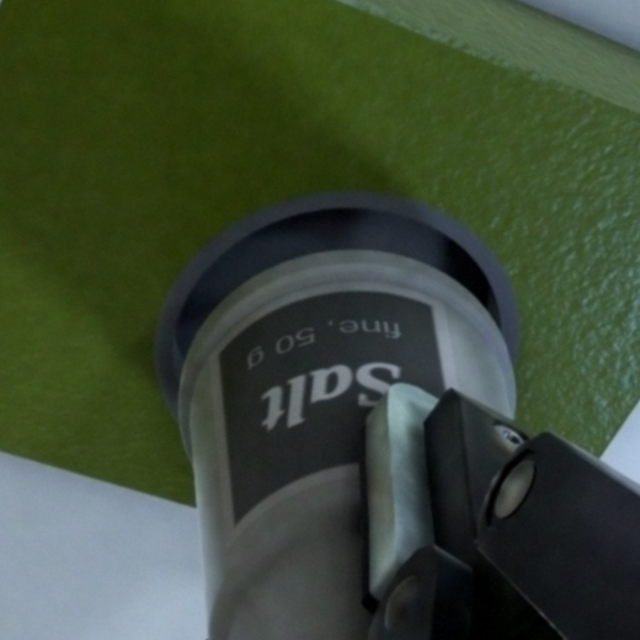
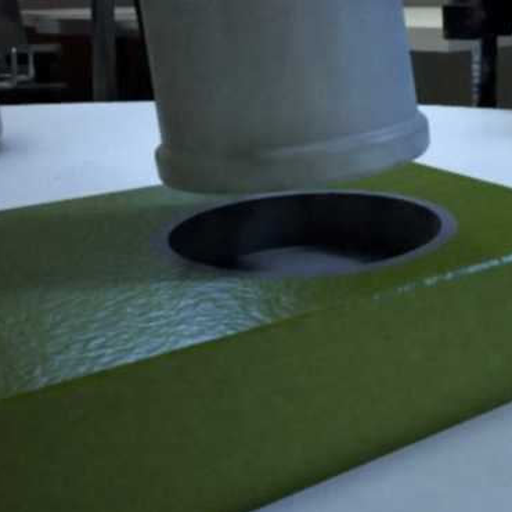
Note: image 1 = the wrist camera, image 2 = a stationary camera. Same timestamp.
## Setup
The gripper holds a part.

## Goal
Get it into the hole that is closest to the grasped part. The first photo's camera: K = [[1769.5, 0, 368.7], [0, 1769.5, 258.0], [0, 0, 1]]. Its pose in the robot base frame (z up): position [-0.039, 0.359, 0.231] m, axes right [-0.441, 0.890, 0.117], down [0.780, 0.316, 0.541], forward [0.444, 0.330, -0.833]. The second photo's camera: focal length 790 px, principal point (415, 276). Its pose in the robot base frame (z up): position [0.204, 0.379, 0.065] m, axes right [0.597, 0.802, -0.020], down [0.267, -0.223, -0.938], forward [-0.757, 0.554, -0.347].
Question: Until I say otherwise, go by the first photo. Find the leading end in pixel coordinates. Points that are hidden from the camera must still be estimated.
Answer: (346, 391)

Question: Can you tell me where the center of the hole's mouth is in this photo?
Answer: (338, 348)

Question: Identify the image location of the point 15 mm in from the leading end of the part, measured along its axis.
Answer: (354, 454)

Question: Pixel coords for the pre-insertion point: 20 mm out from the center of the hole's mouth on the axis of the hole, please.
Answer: (354, 435)

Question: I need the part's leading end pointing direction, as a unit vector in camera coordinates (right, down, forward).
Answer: [-0.09, -0.48, 0.87]

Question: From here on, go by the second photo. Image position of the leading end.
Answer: (297, 161)

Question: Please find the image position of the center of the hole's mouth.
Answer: (307, 226)

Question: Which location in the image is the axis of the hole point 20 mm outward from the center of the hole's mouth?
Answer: (299, 111)

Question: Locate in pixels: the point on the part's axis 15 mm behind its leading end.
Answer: (284, 72)

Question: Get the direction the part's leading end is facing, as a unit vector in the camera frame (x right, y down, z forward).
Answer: [0.10, 0.93, 0.34]

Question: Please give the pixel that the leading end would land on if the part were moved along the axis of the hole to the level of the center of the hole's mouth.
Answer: (302, 225)

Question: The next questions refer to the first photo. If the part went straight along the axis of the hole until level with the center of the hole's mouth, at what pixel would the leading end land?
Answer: (337, 343)

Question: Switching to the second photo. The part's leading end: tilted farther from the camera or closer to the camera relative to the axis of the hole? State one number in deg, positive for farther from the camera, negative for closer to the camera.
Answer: -1

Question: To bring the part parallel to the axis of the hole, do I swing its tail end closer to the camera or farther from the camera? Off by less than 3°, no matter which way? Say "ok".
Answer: ok

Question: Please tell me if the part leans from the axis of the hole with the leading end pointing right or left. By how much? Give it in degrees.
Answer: 4° right

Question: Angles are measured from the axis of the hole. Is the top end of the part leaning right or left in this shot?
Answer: Left.
